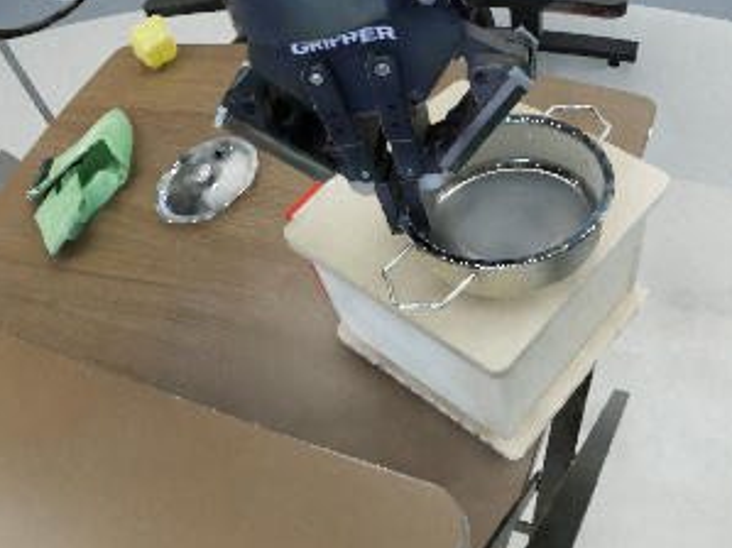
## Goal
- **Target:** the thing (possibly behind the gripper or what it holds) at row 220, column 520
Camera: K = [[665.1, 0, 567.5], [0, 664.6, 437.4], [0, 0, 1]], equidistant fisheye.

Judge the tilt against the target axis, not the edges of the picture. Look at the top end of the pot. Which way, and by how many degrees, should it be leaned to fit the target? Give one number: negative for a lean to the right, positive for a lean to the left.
-3.2°
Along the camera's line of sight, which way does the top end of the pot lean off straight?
Away from the camera
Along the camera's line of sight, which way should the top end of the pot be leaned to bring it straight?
Toward the camera
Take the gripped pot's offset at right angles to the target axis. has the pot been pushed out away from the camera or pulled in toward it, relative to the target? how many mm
pulled in toward the camera, 6 mm
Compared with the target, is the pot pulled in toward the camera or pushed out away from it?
Pulled in
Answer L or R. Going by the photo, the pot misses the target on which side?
L
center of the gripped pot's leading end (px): (510, 226)
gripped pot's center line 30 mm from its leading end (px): (503, 183)
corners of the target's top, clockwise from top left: (350, 280), (537, 107), (676, 176), (500, 378)
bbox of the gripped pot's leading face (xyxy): [423, 166, 599, 298]
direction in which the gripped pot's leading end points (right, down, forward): [0.03, 0.39, 0.92]
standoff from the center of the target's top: 3 mm
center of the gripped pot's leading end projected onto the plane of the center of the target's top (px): (510, 230)
